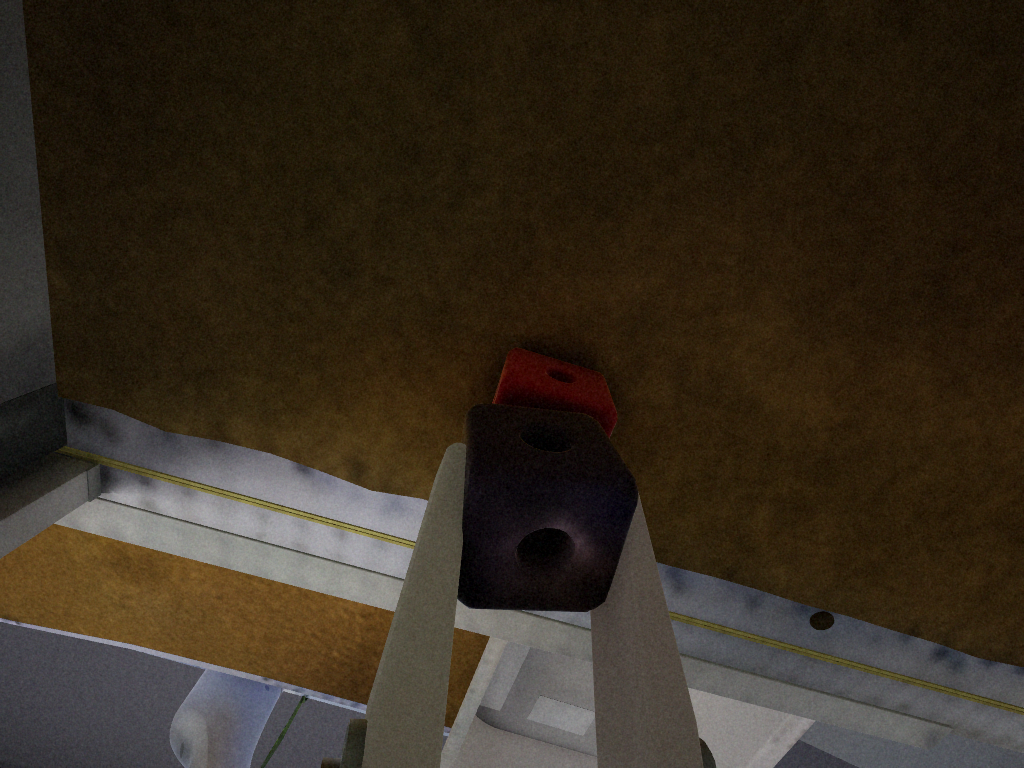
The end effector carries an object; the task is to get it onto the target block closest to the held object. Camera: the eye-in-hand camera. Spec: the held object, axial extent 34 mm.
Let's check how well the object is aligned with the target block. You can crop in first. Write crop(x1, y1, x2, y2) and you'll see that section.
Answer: crop(370, 330, 640, 600)
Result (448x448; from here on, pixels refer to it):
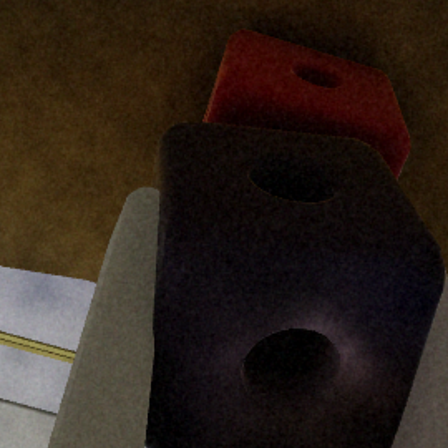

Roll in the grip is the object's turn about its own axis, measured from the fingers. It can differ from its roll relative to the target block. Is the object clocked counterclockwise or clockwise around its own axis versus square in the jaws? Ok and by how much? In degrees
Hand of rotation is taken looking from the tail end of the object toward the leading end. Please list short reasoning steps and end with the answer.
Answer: Across its leading end, its midline runs from (147, 209) to (350, 227)
Square in the fingers, that would run from (149, 201) to (347, 235)
So it's rolled about 5° counterclockwise
So: 5° counterclockwise

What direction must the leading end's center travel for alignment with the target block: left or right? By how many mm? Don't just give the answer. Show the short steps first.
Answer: Leading end at (251, 218), target block at (286, 199)
Gap along the axis ≈ 5.1 mm
Pushed straight on, it lands at (253, 202)
Its miss has a component of 32.7 px left
Scale that way ≈ 6.01 px/mm
Offset = 32.7 / 6.01 = 5.4 mm
So: 5.4 mm right

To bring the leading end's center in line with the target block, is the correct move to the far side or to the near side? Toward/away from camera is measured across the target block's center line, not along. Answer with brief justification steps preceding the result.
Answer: Leading end at (251, 218), target block at (286, 199)
Gap along the axis ≈ 5.1 mm
Pushed straight on, it lands at (253, 202)
Its miss has a component of 6.0 px to the far side
Scale that way ≈ 5.24 px/mm
Offset = 6.0 / 5.24 = 1.1 mm
So: near side

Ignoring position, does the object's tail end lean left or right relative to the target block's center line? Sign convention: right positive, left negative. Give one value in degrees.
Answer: 11

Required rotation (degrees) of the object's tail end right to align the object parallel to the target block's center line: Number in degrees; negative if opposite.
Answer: -11

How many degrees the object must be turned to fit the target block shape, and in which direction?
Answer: 6° clockwise

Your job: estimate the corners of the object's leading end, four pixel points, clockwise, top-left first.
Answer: (162, 113), (374, 136), (328, 310), (134, 297)

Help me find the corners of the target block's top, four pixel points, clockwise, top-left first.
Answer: (220, 87), (411, 144), (345, 300), (170, 249)

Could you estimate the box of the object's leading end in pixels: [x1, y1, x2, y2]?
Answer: [134, 113, 374, 310]

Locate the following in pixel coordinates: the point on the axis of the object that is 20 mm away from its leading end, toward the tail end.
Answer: (271, 296)

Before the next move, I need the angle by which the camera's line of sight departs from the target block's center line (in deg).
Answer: 30
